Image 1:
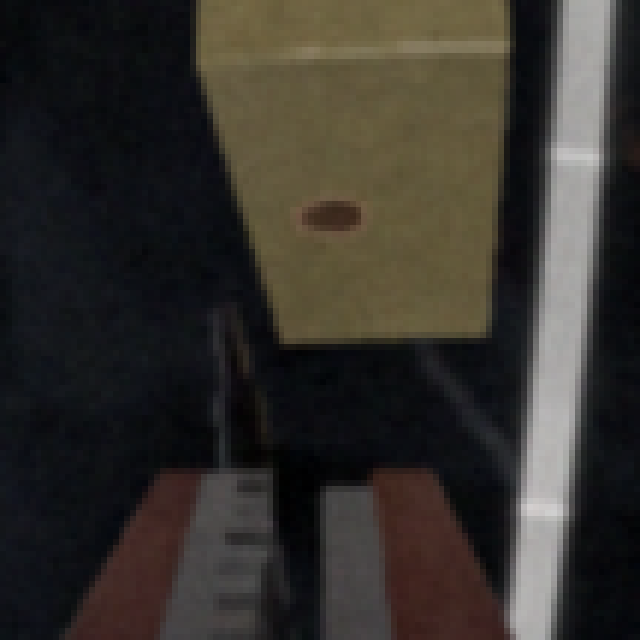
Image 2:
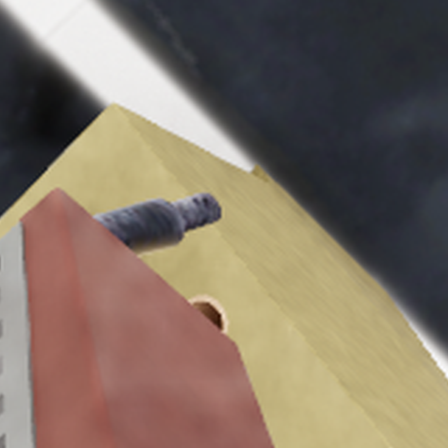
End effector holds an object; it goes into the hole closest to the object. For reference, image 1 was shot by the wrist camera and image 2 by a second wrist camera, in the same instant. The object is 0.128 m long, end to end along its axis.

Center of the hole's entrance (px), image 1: [332, 217]
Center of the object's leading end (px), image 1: [224, 311]
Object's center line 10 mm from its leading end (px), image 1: [239, 401]
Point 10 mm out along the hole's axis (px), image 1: [333, 328]
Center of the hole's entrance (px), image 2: [198, 330]
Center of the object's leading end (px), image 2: [210, 206]
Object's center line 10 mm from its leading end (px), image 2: [162, 223]
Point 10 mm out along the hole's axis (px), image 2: [144, 312]
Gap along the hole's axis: 0.54 cm
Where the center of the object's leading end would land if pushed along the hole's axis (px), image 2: [237, 219]
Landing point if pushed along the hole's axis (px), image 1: [226, 254]
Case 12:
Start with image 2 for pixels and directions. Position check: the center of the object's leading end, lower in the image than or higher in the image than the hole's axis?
Higher
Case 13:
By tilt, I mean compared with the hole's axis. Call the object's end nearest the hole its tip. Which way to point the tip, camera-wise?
Toward the camera.
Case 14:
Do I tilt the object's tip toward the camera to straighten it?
Yes.
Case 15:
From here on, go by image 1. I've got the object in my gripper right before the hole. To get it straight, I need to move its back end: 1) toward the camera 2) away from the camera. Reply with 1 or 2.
2
